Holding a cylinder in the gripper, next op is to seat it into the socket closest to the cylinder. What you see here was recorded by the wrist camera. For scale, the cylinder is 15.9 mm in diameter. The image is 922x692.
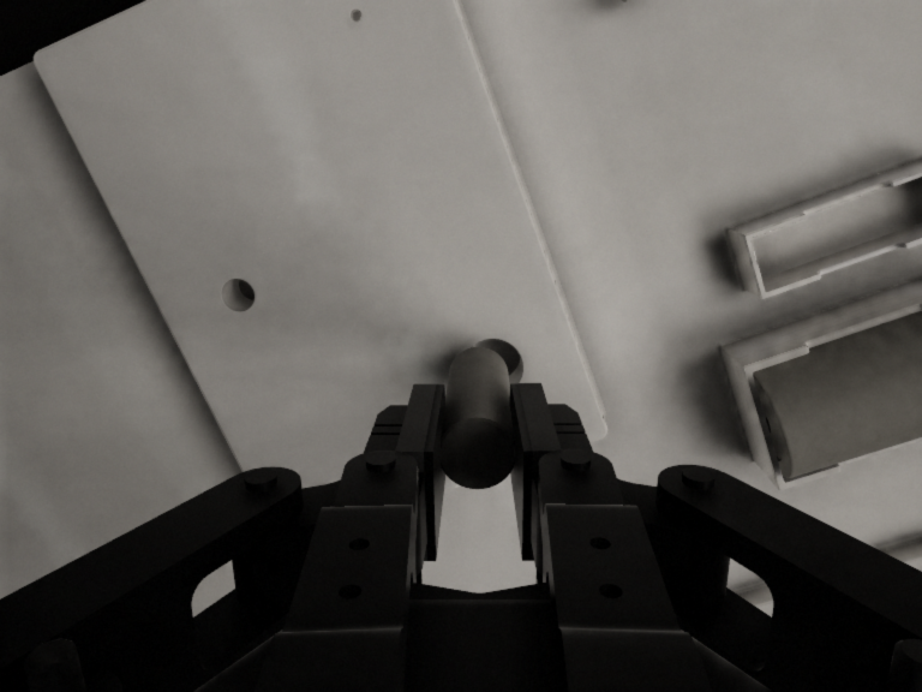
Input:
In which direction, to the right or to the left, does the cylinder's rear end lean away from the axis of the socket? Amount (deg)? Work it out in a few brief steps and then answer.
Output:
Leading end at (478, 374)
30 mm back along its center line: (477, 418)
If it were straight, that would be at (476, 416)
The difference has a component of 1.3 px to the right
At about 4.37 px/mm, that's 1.3 / 4.37 = 0.3 mm
Its rear end leans asin(0.3 / 30) = 1° that way, so its leading end points to the left
Answer: 1° right
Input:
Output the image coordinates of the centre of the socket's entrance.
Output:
(492, 368)
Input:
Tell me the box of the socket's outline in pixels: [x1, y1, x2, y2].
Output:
[462, 339, 522, 396]
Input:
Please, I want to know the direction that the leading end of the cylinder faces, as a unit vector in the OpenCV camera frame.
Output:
[0.03, -0.29, 0.96]
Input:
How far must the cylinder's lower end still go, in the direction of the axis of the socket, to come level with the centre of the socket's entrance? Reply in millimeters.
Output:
6.4 mm
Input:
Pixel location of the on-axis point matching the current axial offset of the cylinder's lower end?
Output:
(492, 375)
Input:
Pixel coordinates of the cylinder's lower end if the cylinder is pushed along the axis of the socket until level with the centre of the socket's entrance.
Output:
(478, 367)
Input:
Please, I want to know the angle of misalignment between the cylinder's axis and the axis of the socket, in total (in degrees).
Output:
1
